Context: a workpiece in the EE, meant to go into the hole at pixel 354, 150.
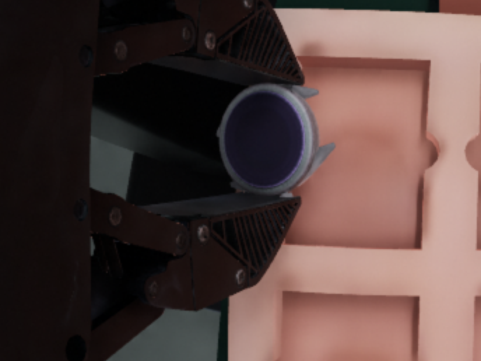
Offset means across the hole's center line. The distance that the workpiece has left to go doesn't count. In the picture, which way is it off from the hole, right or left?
left

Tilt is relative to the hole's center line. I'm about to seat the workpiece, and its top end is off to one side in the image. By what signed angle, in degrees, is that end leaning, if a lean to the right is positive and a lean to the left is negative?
-14°

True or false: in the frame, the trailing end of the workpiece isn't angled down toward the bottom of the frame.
False

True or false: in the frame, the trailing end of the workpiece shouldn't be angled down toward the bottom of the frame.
True
